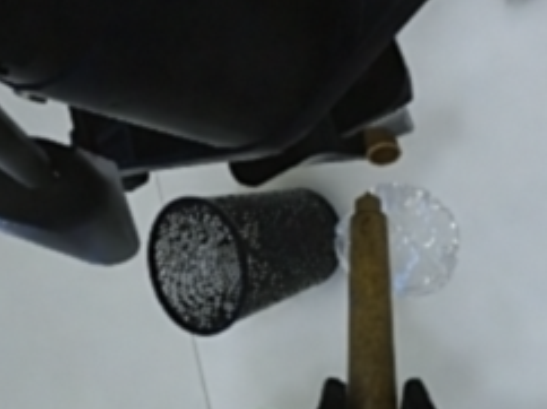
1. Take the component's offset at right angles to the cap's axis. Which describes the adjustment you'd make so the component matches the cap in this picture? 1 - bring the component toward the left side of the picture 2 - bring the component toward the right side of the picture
2
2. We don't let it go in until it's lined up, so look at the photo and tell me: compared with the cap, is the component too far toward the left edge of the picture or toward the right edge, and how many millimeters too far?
Toward the left edge, 9.0 mm
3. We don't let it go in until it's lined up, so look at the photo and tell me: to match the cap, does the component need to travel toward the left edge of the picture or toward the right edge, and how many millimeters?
Toward the right edge, 9.0 mm
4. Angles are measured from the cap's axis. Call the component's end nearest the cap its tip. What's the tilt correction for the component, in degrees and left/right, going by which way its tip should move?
7° left
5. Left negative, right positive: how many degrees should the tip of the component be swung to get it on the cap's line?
-7°
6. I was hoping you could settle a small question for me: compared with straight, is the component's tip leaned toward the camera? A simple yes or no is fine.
No
